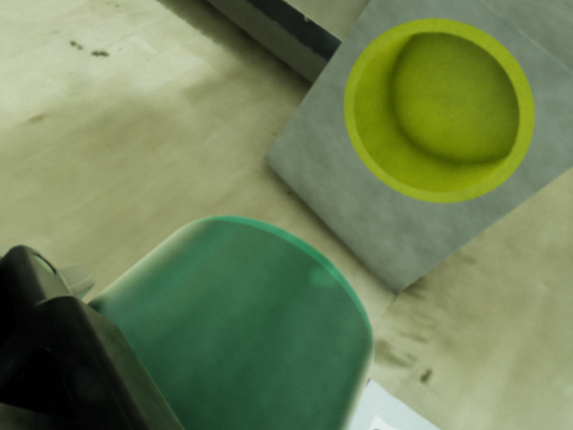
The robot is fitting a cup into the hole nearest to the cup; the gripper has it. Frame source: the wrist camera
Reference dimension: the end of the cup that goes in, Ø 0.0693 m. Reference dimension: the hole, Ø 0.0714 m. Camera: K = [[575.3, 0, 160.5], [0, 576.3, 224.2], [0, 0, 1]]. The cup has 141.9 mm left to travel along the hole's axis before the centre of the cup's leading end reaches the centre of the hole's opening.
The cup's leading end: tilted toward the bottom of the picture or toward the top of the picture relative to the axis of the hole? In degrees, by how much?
3 deg up

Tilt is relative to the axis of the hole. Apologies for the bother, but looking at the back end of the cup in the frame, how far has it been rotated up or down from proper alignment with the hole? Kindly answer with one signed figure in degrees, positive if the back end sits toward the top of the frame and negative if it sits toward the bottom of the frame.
-3°

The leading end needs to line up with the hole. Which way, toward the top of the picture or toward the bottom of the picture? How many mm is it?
2.4 mm up

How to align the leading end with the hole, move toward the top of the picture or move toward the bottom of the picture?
up
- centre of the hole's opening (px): [427, 116]
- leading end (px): [261, 308]
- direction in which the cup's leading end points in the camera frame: [0.56, -0.54, 0.63]
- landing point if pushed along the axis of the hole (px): [475, 138]
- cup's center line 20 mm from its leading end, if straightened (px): [213, 347]
